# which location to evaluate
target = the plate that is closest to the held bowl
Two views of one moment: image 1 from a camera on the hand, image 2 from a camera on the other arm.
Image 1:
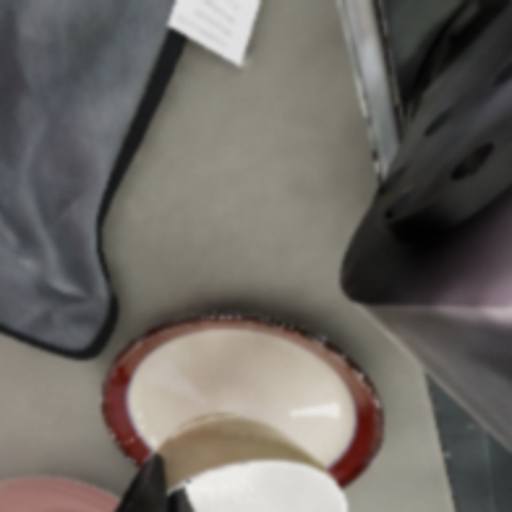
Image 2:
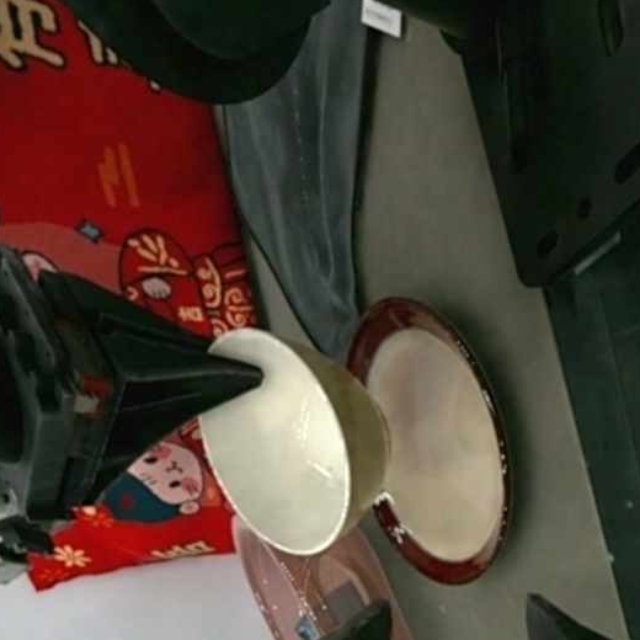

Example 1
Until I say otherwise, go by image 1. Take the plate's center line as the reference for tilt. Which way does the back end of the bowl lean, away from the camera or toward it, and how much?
Toward the camera, 9.6 degrees.

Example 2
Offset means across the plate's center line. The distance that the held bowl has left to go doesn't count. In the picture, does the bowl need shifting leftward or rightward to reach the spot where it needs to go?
It needs shifting rightward.

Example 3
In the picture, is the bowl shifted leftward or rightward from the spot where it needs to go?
It's shifted leftward.

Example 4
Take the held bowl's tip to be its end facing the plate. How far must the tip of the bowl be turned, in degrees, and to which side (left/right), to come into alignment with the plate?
20.3 degrees, right

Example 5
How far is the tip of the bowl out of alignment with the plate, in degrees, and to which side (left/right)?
20.3 degrees, left

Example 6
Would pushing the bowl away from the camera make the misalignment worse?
No

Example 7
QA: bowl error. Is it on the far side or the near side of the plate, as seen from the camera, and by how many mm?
Near side, 22 mm
